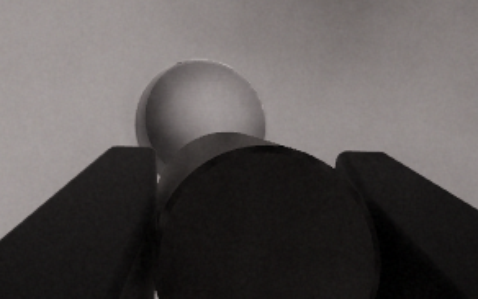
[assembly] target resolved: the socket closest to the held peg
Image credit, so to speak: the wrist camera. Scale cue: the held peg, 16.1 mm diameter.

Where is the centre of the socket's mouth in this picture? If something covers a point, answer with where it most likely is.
(199, 125)
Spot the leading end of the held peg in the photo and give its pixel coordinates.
(227, 205)
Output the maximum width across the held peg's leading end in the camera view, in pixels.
148
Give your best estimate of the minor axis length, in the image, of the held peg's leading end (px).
145
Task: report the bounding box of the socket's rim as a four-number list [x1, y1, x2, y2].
[136, 60, 265, 190]
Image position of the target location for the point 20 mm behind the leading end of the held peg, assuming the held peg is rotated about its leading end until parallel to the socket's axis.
(206, 243)
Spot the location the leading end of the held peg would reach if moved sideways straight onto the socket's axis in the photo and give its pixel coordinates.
(172, 151)
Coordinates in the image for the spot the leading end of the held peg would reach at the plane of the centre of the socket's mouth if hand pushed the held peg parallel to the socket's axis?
(246, 170)
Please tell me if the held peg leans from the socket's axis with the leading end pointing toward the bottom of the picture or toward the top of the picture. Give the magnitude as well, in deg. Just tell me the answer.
6 degrees down
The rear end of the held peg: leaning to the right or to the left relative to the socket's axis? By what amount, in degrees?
9 degrees right
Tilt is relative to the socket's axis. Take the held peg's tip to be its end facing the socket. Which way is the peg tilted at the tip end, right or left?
Left
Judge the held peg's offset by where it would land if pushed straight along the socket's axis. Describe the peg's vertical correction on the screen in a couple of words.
Move it up
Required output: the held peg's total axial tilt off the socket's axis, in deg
11
